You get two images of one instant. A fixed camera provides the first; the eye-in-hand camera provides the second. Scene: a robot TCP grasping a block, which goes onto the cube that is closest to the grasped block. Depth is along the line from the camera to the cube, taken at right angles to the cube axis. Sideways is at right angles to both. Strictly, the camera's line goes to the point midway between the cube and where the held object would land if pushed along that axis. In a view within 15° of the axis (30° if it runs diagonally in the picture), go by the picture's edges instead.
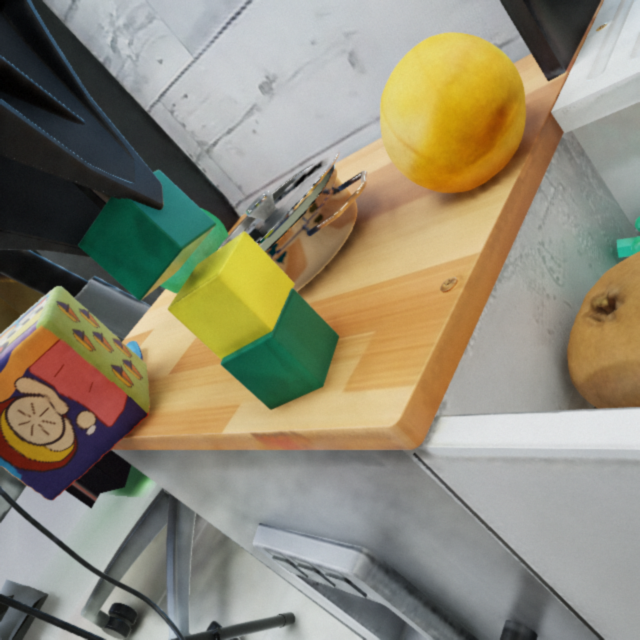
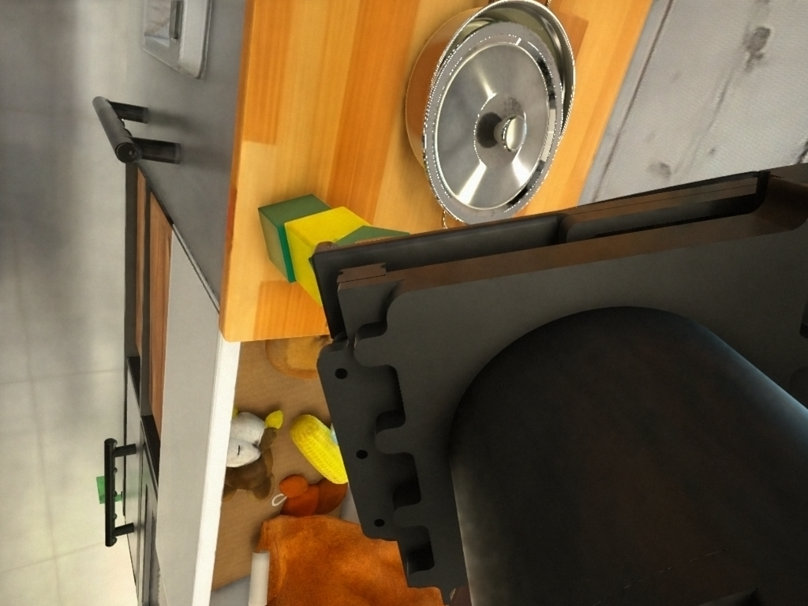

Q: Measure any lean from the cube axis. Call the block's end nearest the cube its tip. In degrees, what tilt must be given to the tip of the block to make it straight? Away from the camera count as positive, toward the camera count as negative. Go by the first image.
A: +15°
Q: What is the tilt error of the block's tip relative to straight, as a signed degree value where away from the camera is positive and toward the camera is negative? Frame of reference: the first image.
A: -15°
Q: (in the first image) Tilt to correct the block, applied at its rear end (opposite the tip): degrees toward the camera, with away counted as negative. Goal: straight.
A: 15°
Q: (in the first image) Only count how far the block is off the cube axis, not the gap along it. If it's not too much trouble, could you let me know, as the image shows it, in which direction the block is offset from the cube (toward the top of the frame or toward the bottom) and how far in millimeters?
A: Toward the bottom of the frame, 5 mm
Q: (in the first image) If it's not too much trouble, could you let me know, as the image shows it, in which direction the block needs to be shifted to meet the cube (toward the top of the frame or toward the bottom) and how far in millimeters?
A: Toward the top of the frame, 5 mm
